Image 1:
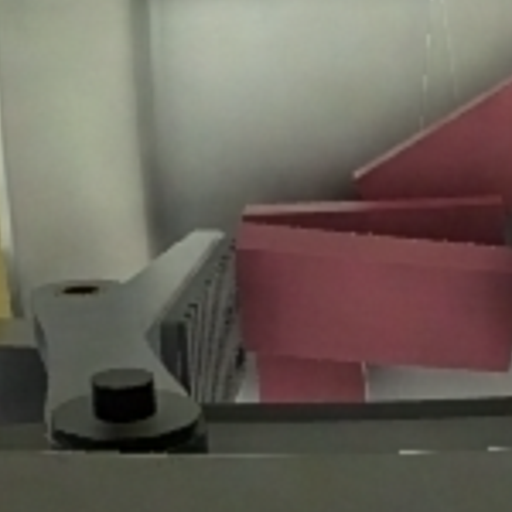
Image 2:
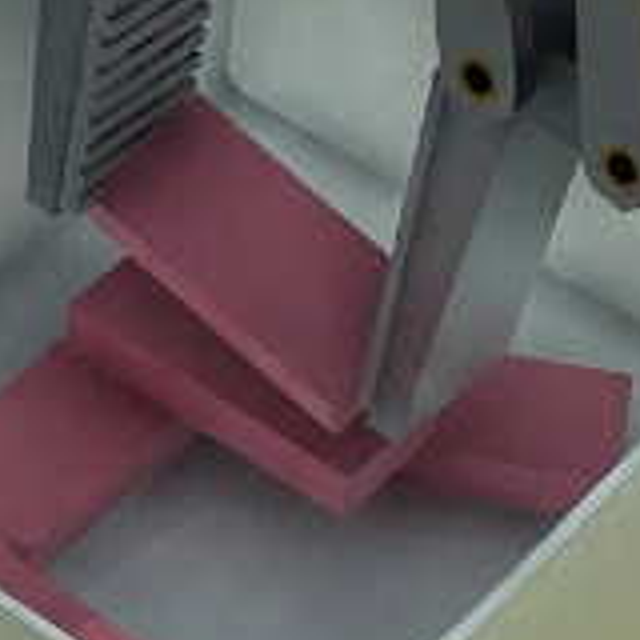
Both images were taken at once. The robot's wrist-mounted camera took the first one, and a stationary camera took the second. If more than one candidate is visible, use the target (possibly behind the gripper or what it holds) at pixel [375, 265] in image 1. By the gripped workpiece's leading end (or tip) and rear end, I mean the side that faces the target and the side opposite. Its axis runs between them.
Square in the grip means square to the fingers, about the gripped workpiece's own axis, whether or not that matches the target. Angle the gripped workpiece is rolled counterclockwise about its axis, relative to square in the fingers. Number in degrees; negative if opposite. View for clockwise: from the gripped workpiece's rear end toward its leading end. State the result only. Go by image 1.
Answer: -8

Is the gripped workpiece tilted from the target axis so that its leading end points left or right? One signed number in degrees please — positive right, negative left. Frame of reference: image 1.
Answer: -2

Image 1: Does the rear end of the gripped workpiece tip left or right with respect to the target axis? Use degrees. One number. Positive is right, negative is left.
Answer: 2

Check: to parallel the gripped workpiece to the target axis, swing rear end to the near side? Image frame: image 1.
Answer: Yes

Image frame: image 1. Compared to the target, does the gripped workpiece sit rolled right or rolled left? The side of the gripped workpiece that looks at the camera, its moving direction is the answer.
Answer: Right

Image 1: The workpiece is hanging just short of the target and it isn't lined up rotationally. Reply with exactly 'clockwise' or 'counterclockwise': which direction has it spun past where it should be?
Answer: clockwise
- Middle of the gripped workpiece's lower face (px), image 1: [377, 287]
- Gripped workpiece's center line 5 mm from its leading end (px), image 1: [377, 305]
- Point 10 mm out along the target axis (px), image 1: [374, 281]
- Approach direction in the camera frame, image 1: [-0.08, -0.12, 0.99]
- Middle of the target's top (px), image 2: [254, 348]
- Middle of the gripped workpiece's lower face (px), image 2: [267, 276]
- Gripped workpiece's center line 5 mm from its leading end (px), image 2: [264, 255]
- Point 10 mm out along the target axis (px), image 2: [262, 292]
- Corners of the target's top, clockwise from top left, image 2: [64, 303], [163, 222], [445, 394], [349, 481]
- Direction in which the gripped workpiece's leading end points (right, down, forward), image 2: [0.08, 0.52, 0.85]
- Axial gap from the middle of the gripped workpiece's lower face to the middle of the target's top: 13 mm
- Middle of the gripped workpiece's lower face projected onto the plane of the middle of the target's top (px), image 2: [257, 350]
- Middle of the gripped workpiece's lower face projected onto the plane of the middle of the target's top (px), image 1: [378, 265]
